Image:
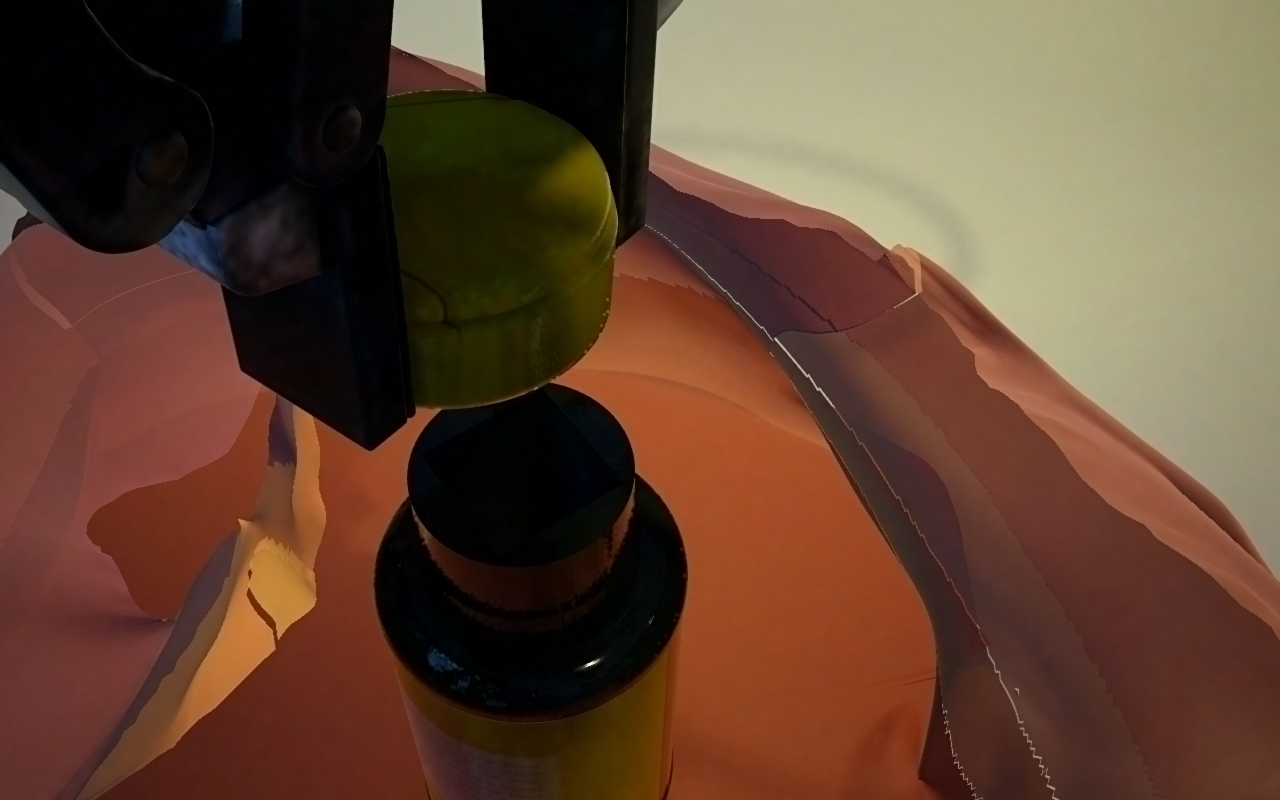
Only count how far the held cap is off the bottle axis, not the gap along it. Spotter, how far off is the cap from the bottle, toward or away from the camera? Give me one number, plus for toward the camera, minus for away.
-3.2 mm
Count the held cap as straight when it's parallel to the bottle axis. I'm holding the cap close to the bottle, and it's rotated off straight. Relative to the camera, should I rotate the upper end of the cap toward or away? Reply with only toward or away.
toward
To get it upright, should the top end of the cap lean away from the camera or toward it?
toward
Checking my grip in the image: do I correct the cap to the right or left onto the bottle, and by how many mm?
Right, 6.5 mm
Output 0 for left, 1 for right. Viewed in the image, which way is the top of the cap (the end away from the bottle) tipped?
1
